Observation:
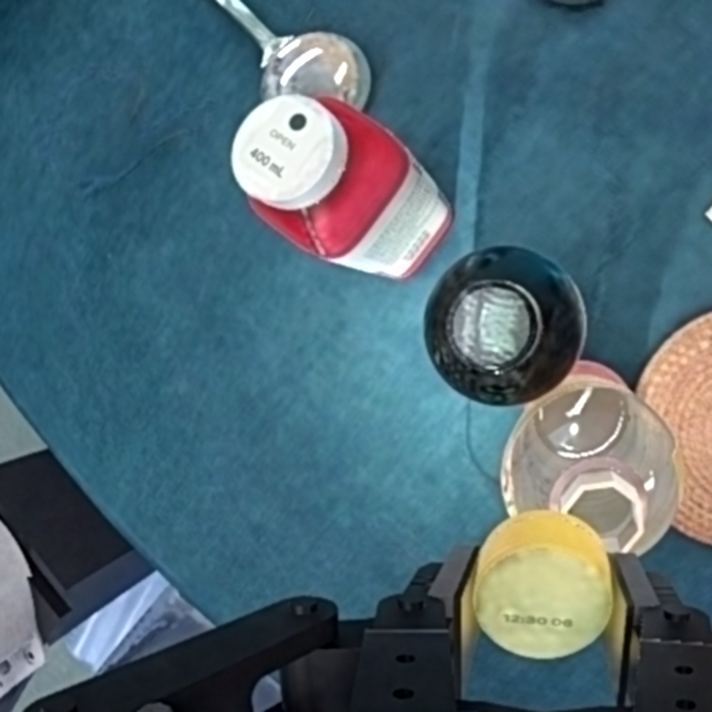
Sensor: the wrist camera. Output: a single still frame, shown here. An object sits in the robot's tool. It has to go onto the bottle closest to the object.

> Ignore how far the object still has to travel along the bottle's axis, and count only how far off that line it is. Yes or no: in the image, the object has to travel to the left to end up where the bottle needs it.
No
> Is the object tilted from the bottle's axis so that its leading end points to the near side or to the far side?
near side
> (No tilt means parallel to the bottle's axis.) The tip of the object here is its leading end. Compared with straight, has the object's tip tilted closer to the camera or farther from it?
Closer to the camera.
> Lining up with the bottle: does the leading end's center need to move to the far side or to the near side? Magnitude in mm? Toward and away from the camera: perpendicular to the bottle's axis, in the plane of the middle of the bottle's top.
2.3 mm to the far side
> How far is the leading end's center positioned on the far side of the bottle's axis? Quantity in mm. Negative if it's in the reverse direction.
-2.3
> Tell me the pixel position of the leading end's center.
(544, 565)
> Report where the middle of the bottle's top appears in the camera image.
(602, 522)
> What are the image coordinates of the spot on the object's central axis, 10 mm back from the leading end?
(543, 589)
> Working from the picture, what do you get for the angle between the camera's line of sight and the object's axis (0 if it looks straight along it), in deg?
32
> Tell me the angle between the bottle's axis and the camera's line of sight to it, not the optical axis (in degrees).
18
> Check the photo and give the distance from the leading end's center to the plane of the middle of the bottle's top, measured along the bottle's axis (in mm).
36.4
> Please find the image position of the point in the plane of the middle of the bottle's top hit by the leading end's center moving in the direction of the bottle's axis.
(546, 519)
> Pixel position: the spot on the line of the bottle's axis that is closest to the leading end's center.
(613, 568)
